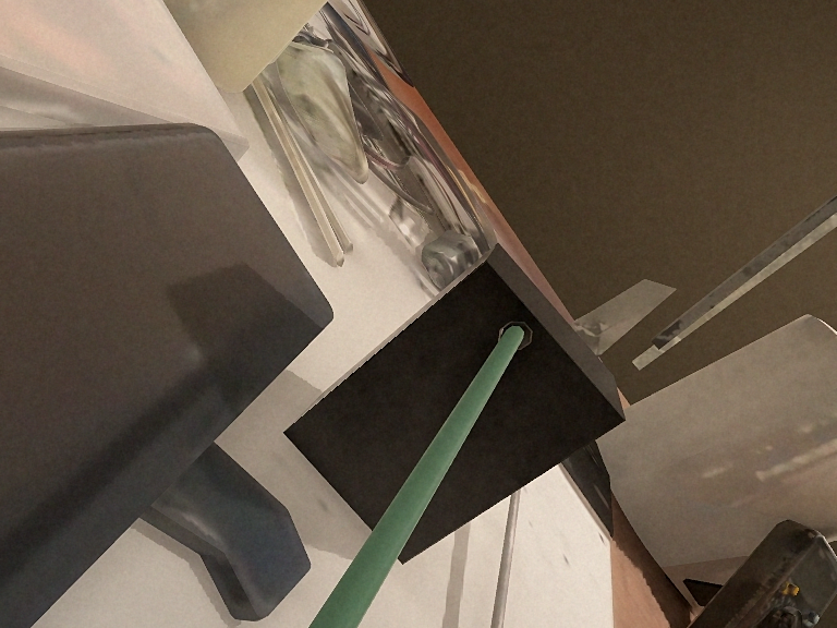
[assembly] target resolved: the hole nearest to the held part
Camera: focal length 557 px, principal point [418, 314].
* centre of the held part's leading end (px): [514, 334]
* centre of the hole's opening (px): [515, 336]
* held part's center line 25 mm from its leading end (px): [488, 376]
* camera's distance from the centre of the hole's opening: 15.6 cm
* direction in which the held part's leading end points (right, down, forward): [0.39, -0.36, 0.85]
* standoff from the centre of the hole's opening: 3.6 mm
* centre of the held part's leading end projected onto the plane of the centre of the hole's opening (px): [515, 330]
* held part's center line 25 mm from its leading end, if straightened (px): [507, 366]
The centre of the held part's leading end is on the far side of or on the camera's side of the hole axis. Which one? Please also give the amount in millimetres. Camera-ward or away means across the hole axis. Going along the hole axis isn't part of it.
camera's side, 1.7 mm
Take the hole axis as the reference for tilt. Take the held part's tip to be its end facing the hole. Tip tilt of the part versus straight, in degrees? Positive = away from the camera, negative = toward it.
-9°
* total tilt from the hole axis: 12°
